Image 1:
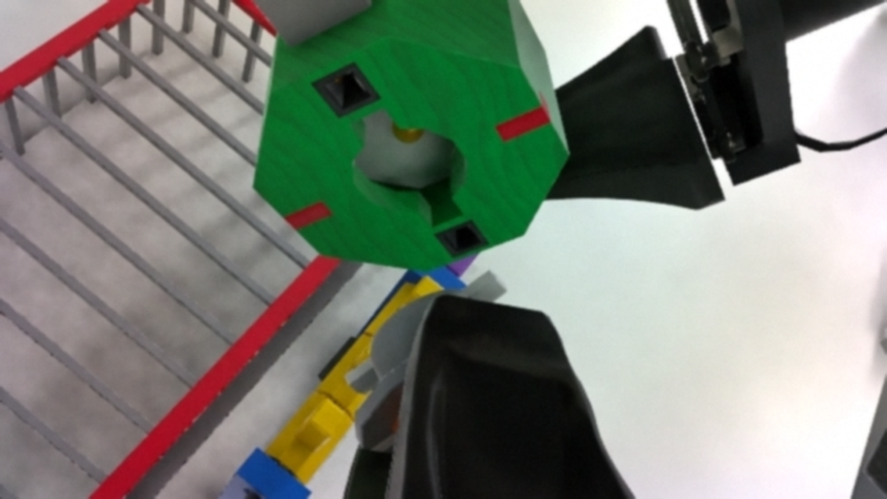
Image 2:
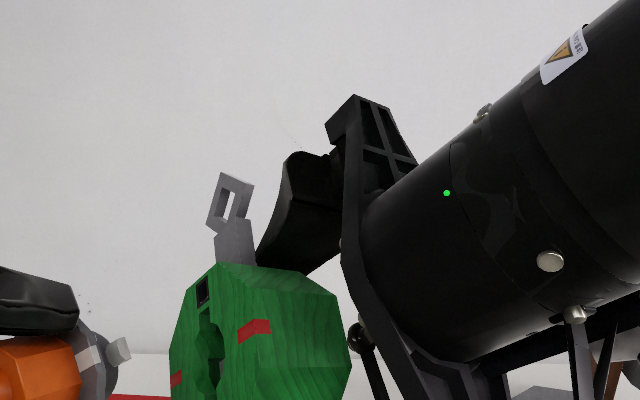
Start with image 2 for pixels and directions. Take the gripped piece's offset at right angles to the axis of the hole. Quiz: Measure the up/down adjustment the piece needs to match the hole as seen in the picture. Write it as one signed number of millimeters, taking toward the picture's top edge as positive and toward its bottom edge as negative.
+2.3 mm
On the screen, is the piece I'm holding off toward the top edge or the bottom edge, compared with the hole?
bottom
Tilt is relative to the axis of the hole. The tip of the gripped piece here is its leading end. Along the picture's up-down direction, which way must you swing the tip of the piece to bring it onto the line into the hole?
Downward
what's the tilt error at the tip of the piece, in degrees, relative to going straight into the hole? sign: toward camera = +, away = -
-23°
